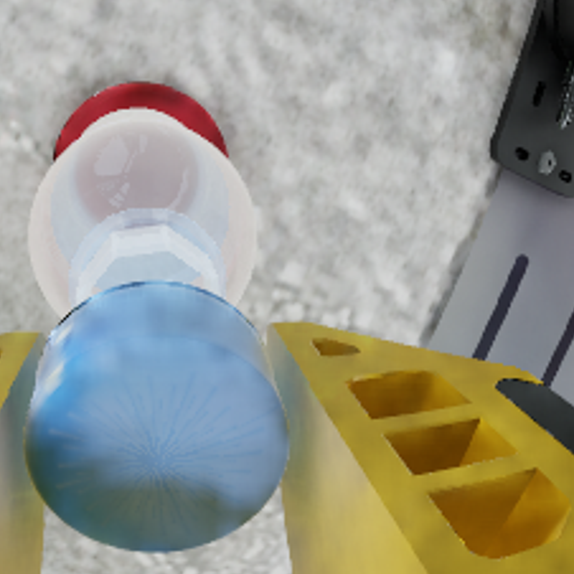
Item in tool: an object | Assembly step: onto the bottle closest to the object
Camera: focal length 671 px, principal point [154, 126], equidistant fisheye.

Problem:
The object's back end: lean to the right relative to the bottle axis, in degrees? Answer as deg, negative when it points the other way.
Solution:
-1
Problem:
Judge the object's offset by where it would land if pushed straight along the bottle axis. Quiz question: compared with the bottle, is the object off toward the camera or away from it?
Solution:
Away from it
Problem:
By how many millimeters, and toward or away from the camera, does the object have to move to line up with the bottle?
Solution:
2 mm toward the camera.
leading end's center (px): [154, 385]
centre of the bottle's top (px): [150, 315]
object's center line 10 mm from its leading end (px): [155, 422]
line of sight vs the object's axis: 28 deg
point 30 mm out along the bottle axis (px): [157, 387]
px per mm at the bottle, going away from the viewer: 5.4
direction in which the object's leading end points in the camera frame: [-0.02, -0.10, 0.99]
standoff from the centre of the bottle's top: 26 mm
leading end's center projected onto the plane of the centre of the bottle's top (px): [149, 325]
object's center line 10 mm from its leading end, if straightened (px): [157, 418]
